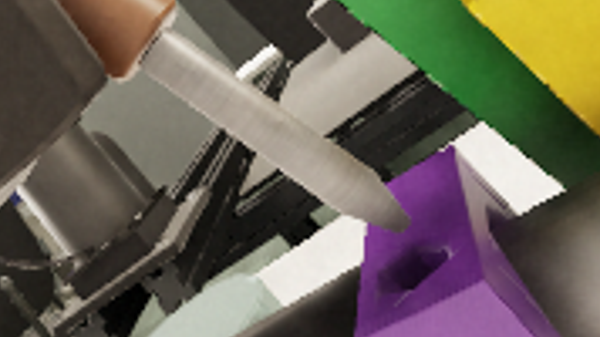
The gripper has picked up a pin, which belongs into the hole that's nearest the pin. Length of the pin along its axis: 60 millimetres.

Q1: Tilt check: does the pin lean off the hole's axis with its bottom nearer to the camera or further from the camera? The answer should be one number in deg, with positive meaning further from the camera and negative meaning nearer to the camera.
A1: 0
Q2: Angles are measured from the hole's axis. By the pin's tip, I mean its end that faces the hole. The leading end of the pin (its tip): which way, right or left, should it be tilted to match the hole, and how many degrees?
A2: Left, 14°
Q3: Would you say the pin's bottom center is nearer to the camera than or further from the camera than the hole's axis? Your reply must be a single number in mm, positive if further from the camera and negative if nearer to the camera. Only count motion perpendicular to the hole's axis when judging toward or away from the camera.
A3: 2.6
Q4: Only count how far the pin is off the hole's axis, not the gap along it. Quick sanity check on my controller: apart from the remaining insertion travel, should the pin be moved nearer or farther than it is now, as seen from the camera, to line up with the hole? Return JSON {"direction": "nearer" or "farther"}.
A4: {"direction": "nearer"}
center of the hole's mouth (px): (412, 264)
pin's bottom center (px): (406, 227)
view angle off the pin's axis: 71°
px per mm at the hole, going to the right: 9.7
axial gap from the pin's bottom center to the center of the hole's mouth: 2.4 mm
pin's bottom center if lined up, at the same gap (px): (396, 245)
